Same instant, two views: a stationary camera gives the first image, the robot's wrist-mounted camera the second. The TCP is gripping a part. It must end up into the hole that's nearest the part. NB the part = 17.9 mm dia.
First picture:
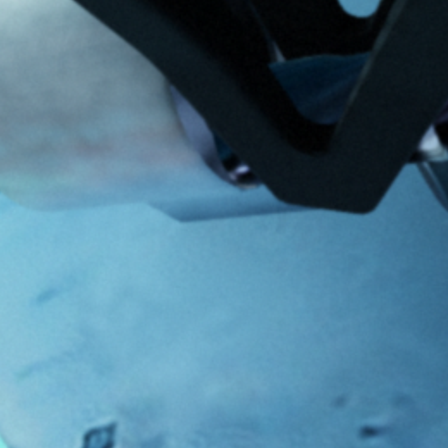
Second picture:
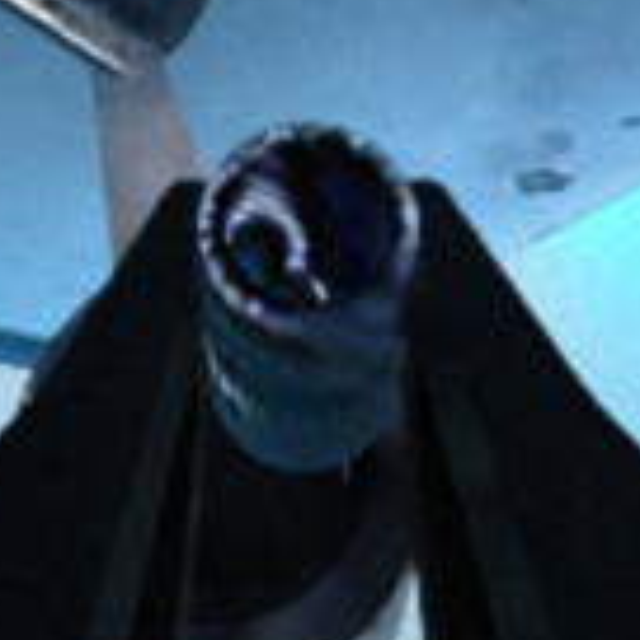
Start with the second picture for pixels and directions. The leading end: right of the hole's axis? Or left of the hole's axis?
Right
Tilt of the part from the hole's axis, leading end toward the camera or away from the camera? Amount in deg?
0°
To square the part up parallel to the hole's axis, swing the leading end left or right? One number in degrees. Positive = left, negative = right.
-1
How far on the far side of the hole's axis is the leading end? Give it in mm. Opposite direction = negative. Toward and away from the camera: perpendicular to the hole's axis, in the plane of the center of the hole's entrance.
5.5
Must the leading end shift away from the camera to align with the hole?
No
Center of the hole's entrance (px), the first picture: (236, 64)
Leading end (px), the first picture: (242, 128)
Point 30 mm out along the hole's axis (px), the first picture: (419, 31)
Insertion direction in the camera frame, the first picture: [-0.89, 0.10, 0.44]
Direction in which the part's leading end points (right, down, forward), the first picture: [-0.89, 0.09, 0.45]
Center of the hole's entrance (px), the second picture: (221, 444)
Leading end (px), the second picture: (303, 369)
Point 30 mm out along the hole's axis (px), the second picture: (197, 317)
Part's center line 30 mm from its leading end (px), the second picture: (308, 231)
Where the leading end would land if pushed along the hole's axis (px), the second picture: (303, 370)
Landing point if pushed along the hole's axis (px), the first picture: (240, 128)
